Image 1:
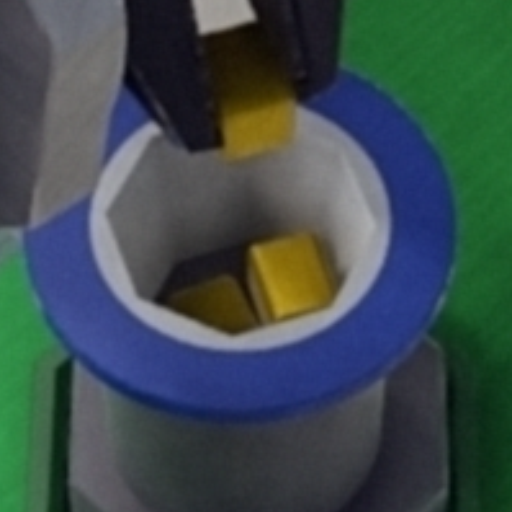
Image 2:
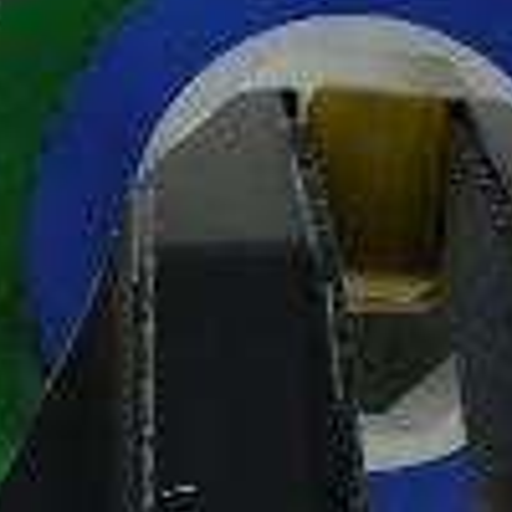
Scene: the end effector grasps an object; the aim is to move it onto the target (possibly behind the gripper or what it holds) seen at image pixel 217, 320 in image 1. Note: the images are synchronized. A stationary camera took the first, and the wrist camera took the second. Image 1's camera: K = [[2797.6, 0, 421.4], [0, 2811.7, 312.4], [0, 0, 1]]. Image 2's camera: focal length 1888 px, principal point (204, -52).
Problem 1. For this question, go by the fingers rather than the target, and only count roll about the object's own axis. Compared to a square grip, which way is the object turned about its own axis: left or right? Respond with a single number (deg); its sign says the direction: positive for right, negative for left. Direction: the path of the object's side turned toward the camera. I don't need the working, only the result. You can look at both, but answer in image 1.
-7
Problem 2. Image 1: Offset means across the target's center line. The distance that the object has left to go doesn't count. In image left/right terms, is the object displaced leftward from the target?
No
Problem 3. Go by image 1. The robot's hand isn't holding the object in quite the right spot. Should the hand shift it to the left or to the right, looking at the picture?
It should shift it to the left.
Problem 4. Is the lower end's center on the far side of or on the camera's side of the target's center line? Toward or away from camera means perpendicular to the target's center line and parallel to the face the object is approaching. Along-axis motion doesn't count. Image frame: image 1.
Far side
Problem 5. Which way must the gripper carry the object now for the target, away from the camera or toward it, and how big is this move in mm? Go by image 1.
Toward the camera, 4.8 mm.
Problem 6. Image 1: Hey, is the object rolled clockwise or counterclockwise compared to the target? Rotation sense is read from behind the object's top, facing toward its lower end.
Clockwise
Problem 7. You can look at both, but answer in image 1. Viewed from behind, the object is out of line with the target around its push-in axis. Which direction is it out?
Clockwise
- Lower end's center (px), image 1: (242, 113)
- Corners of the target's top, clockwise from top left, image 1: (162, 293), (231, 267), (273, 348), (203, 375)
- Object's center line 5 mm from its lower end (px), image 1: (241, 83)
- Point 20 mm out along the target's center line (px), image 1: (214, 220)
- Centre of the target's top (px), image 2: (394, 229)
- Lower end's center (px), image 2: (365, 204)
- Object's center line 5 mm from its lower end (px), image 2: (371, 189)
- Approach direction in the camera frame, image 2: [0.01, 0.29, 0.96]
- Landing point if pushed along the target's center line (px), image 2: (333, 271)
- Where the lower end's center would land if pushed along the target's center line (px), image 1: (245, 282)
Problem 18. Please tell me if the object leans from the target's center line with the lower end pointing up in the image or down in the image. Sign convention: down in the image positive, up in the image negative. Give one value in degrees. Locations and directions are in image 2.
0
